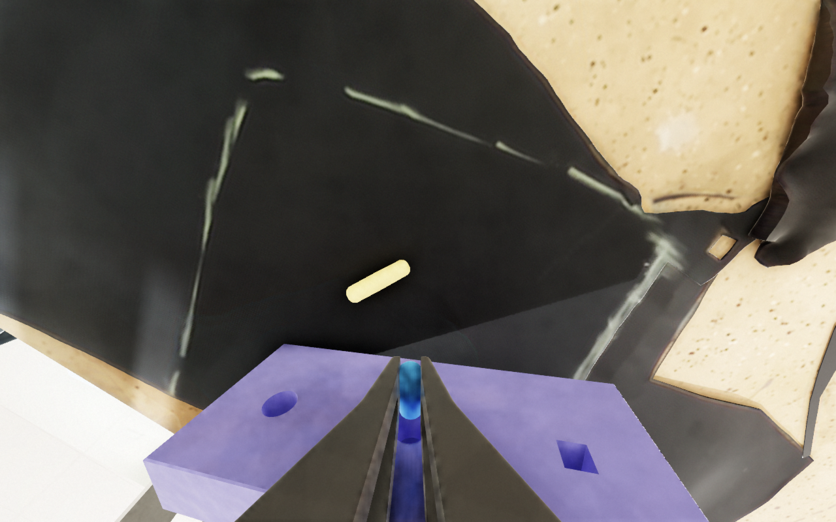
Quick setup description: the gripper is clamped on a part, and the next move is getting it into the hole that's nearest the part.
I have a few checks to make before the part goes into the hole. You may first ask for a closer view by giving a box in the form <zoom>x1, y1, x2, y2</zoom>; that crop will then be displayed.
<zoom>340, 360, 470, 490</zoom>
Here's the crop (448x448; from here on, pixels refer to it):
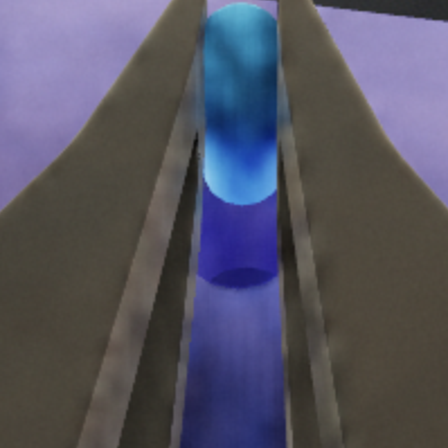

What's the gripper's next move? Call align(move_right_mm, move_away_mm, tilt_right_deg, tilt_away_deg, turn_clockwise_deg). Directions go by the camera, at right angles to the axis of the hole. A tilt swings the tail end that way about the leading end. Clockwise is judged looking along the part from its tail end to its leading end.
align(-0.6, -3.9, 0, 9, 0)
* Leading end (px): (244, 175)
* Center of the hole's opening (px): (240, 228)
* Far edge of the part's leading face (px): (242, 140)
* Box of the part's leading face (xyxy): [205, 139, 283, 213]
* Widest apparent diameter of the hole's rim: 128 px
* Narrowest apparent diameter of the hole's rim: 112 px
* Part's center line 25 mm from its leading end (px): (239, 25)
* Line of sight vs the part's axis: 35°
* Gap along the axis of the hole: 4 mm
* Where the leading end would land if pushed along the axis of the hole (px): (245, 199)
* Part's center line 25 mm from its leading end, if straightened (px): (238, 1)
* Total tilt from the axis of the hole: 9°
